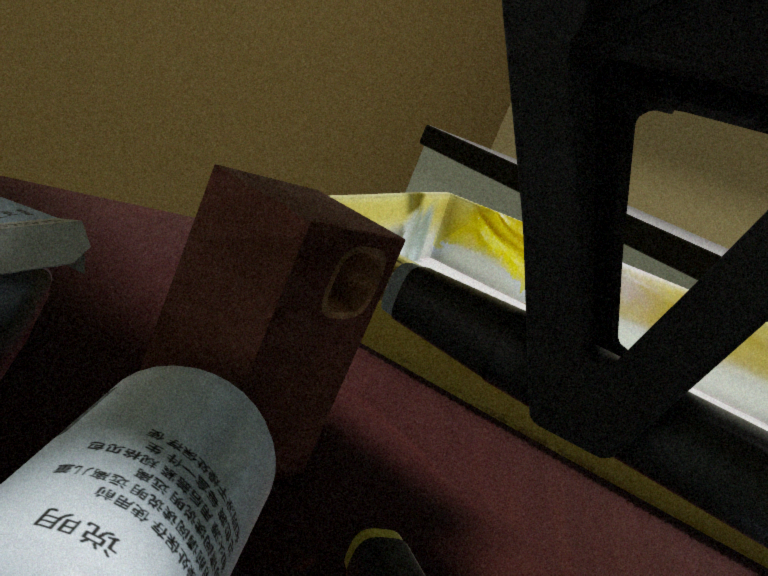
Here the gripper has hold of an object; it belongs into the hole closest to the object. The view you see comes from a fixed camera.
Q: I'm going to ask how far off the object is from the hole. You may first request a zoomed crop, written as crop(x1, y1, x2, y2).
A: crop(320, 130, 580, 390)
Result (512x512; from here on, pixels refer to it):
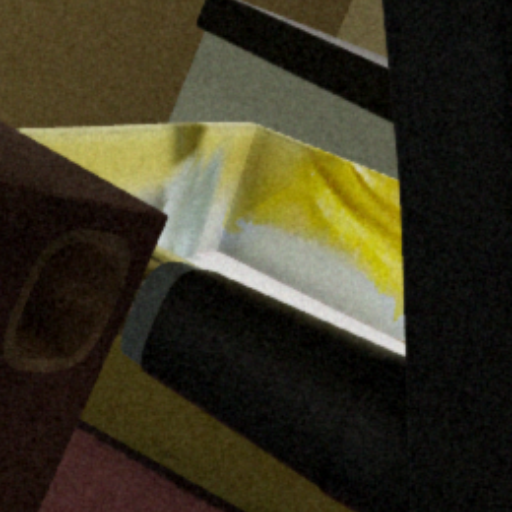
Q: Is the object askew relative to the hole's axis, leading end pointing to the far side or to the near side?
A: near side
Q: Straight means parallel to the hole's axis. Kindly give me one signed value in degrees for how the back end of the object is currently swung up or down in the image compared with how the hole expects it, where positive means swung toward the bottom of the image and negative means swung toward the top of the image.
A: -3°
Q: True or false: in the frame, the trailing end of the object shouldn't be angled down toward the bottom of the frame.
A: False
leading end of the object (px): [154, 307]
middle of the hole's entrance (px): [68, 302]
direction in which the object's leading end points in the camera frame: [-0.78, -0.43, 0.45]
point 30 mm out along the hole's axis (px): [286, 442]
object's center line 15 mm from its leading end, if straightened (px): [267, 377]
